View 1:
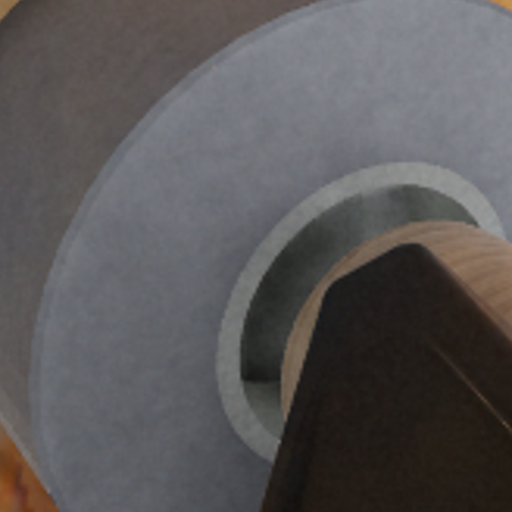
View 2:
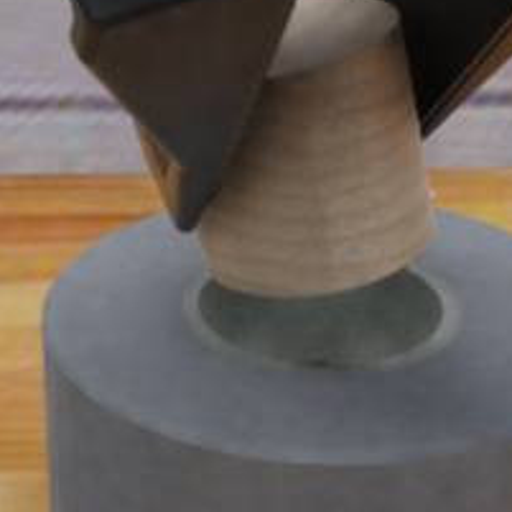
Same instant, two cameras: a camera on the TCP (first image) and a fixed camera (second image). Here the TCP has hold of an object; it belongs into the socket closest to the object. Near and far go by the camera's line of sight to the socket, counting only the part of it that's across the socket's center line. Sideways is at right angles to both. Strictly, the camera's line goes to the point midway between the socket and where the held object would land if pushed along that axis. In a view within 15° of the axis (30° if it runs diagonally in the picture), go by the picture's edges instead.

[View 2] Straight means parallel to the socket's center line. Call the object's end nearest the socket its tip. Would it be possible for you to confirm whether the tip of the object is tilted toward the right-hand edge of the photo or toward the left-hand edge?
It is tilted toward the right-hand edge.
